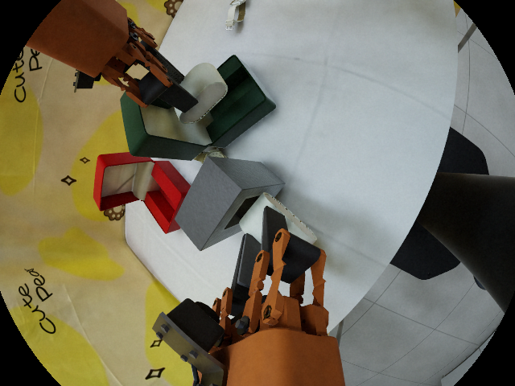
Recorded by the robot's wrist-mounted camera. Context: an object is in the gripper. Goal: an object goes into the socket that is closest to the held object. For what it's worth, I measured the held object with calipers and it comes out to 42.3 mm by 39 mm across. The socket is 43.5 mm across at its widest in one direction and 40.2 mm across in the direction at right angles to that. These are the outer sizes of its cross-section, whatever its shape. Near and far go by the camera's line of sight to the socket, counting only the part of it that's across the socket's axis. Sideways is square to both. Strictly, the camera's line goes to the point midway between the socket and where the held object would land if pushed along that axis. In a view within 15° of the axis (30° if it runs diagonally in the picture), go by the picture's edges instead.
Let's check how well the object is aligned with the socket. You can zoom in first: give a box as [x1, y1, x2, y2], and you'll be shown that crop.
[190, 160, 290, 260]
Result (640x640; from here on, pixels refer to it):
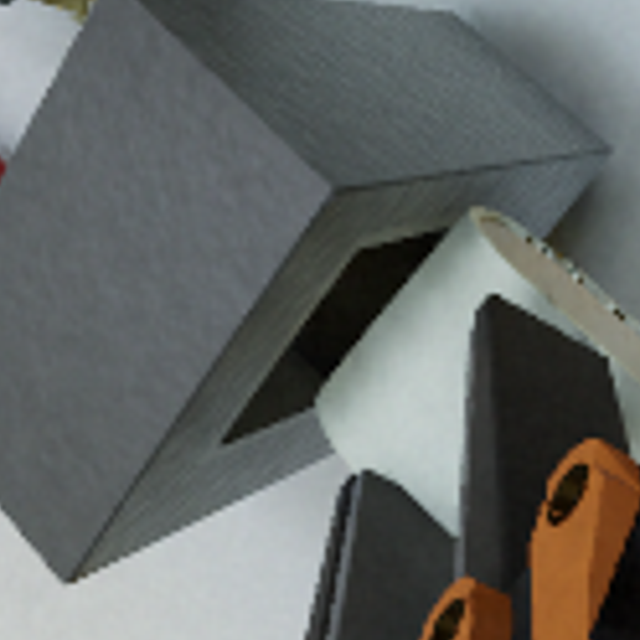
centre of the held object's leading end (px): (401, 297)
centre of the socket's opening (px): (347, 332)
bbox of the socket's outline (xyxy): [212, 221, 473, 450]
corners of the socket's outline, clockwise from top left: (356, 249), (473, 221), (340, 395), (212, 450)
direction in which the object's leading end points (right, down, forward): [-0.71, -0.64, 0.28]
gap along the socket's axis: 0.0 mm
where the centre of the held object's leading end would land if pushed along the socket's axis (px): (400, 297)
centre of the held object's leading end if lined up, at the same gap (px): (347, 332)

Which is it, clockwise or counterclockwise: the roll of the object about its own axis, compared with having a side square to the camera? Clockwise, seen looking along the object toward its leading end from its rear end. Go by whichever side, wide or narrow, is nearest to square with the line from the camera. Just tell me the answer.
counterclockwise

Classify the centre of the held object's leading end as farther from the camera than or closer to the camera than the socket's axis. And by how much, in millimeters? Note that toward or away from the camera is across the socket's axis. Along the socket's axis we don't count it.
Can't tell exactly from this view: probably between 6.0 mm farther and 20.0 mm farther. I'd look again from closer, or from another side.

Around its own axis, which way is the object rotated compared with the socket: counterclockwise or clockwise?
clockwise

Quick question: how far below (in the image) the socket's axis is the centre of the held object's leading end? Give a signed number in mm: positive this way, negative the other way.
-10.5

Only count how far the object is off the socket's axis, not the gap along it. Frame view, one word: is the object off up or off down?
up
